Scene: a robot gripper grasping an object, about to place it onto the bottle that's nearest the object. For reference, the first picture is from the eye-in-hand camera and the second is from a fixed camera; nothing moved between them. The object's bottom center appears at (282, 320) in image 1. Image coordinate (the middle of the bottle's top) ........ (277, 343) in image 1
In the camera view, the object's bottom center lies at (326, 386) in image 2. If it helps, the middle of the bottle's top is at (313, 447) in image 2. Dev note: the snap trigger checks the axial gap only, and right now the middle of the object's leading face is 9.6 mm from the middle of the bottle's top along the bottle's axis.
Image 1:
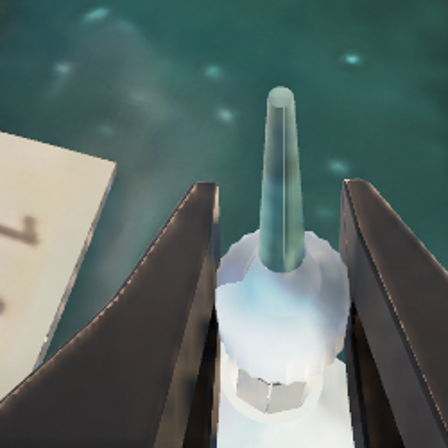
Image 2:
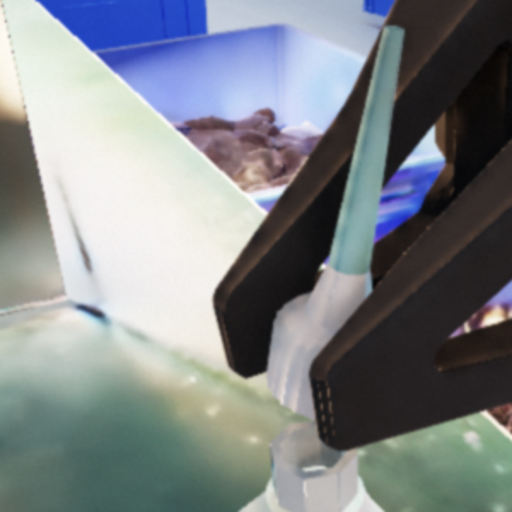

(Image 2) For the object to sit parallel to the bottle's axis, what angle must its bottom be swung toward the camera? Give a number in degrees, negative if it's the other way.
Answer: -1

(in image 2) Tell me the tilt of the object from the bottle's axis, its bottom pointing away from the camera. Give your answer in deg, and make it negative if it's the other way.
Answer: -1

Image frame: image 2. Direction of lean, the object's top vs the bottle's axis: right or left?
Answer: right

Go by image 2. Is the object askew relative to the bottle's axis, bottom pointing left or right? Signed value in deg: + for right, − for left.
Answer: -10

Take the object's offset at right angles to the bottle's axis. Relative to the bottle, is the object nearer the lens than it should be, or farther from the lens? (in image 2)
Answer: Farther

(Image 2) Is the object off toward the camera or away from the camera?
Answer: away from the camera
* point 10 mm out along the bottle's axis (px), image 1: (284, 301)
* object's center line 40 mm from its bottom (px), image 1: (280, 140)
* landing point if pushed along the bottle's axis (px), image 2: (327, 440)
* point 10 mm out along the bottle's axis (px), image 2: (311, 390)
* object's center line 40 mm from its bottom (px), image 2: (382, 91)
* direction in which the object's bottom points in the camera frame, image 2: [-0.13, 0.85, 0.51]
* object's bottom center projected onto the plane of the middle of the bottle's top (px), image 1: (275, 360)
